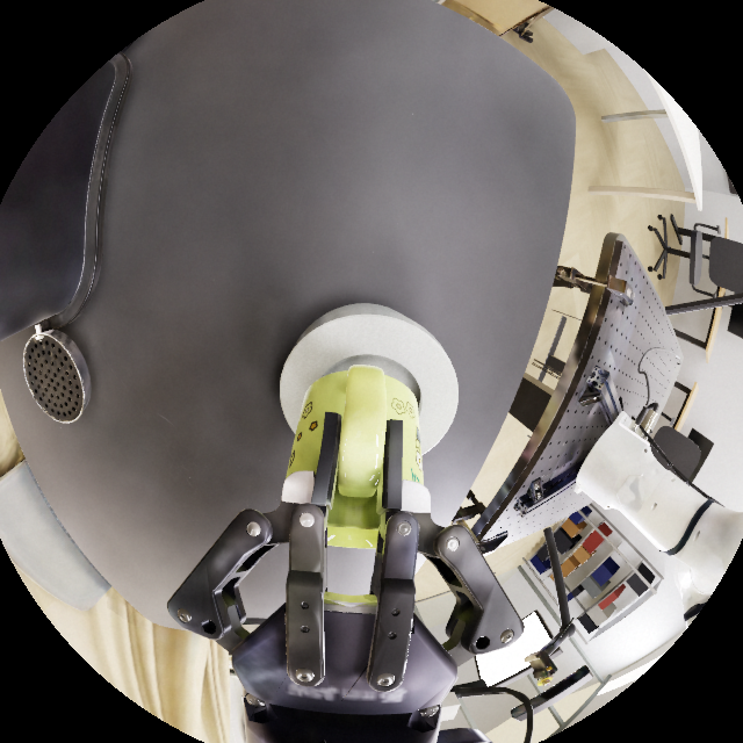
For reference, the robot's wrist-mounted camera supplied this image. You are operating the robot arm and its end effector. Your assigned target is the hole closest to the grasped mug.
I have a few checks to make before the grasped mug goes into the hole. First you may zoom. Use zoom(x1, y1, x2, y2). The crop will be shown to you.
zoom(210, 270, 510, 570)
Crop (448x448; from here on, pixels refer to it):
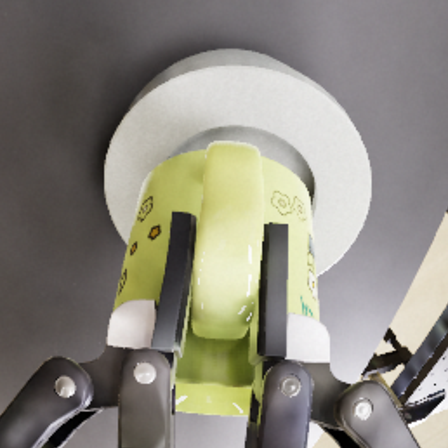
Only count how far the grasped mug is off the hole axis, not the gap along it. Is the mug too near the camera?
Yes
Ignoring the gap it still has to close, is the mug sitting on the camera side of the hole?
Yes
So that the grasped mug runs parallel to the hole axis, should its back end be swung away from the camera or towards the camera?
towards
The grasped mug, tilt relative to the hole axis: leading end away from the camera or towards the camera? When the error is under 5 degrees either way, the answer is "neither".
towards
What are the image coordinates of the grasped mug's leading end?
(224, 204)
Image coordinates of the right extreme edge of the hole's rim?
(316, 208)
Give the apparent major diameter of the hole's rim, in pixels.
161 px
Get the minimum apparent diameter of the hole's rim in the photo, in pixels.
137 px
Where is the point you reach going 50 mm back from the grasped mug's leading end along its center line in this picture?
(217, 299)
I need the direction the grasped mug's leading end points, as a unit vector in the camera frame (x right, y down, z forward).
[0.04, -0.74, 0.68]
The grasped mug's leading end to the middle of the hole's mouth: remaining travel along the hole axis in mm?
17.8 mm
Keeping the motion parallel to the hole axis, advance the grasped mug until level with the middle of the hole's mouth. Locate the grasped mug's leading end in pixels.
(227, 187)
